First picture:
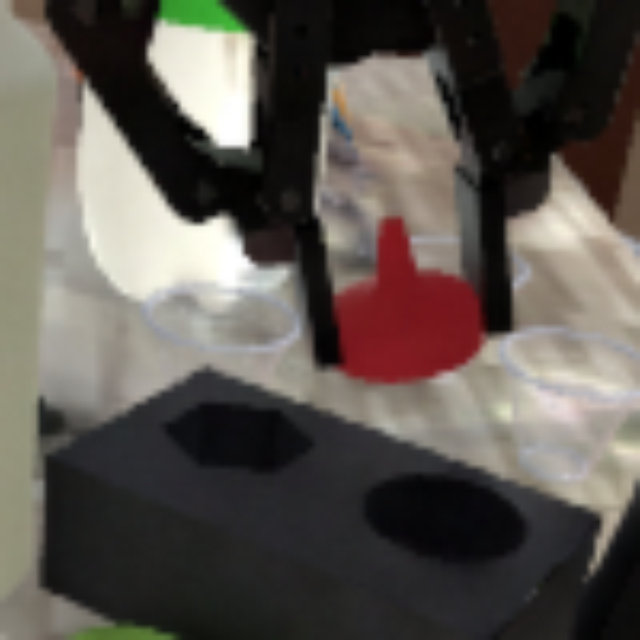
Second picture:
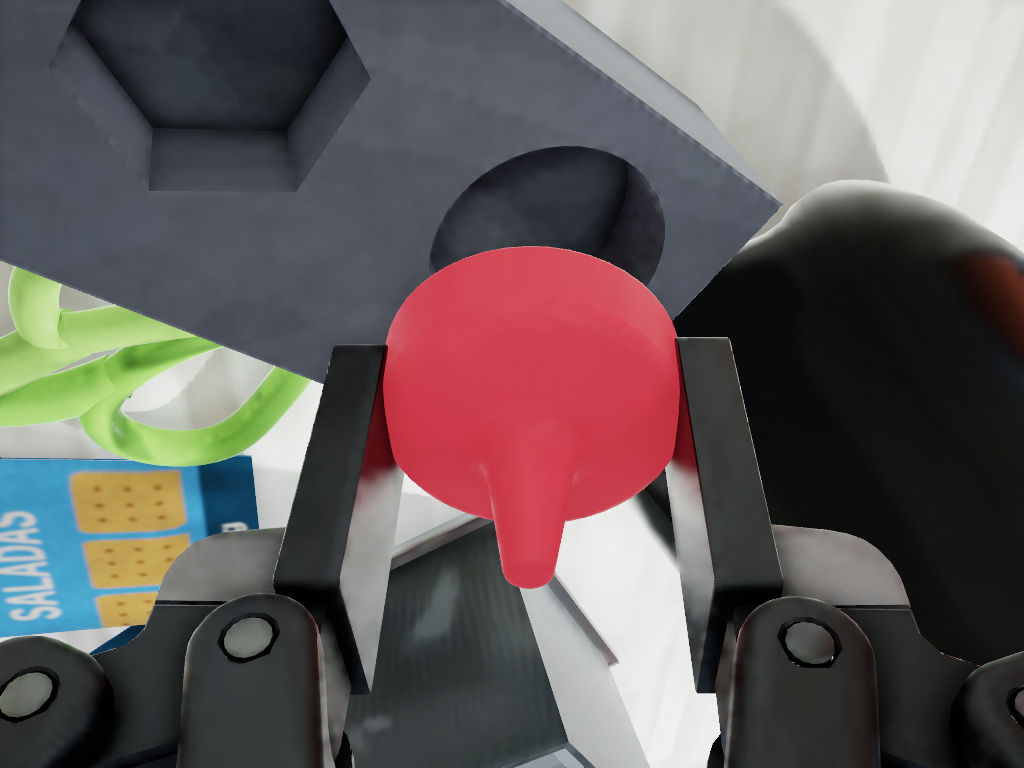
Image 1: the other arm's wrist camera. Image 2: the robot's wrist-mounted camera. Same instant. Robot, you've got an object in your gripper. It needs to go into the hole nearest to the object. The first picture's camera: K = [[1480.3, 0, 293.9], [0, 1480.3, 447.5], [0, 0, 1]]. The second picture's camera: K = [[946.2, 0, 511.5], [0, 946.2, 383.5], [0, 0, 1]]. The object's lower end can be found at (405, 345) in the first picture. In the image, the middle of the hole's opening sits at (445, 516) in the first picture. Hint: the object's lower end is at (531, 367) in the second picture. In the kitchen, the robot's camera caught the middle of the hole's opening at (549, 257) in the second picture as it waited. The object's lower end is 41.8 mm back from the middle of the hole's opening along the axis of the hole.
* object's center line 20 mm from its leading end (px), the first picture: (397, 272)
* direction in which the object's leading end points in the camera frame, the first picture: [0.15, 0.85, 0.50]
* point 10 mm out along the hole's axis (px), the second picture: (565, 290)
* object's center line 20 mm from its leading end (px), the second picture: (530, 478)
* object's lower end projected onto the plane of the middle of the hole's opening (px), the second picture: (467, 206)
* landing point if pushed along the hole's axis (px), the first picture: (381, 489)
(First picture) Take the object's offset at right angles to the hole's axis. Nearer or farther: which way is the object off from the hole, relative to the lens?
Farther
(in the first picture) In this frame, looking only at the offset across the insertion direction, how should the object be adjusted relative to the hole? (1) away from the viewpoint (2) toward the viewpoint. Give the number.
2
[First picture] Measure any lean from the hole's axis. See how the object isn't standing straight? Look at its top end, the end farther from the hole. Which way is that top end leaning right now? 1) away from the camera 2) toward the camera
2
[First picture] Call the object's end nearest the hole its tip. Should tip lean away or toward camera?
toward
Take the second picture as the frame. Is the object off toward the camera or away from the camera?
toward the camera
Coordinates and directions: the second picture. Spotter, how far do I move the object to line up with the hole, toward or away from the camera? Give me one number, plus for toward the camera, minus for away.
-16.9 mm
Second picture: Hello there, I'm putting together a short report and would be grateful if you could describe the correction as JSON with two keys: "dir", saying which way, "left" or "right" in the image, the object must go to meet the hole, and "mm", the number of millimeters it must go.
{"dir": "right", "mm": 9.2}
